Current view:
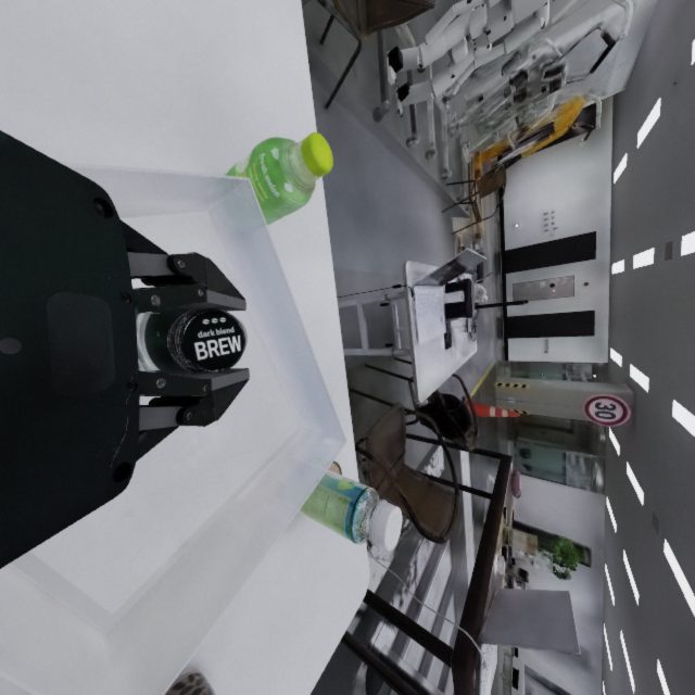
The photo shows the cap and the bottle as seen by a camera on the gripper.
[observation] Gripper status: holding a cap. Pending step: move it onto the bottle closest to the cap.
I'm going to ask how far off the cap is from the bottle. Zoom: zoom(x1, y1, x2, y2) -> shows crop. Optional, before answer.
zoom(90, 240, 300, 450)
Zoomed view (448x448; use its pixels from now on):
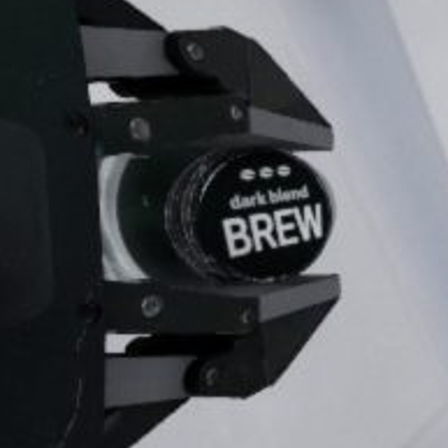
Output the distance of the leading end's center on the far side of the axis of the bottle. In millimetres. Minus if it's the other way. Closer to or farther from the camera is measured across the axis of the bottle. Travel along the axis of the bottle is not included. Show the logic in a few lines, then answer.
Leading end at [240, 215], bottle at [286, 208]
Gap along the axis ≈ 3.0 mm
Pushed straight on, it lands at [235, 216]
Its miss has a component of 51.4 px to the near side
Scale that way ≈ 3.43 px/mm
Offset = 51.4 / 3.43 = 15.0 mm
Answer: -15.0
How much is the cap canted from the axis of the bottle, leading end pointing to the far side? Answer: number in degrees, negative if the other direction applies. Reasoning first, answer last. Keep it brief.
Leading end at [240, 215]
10 mm back along its center line: [257, 215]
If it were straight, that would be at [256, 214]
The difference has a component of 0.9 px to the far side
At about 3.77 px/mm, that's 0.9 / 3.77 = 0.2 mm
Its tail end leans asin(0.2 / 10) = 1° that way, so its leading end points to the near side
Answer: -1
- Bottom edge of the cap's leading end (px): [247, 281]
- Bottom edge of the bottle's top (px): [292, 261]
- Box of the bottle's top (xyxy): [229, 154, 335, 261]
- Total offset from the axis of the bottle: 15.0 mm
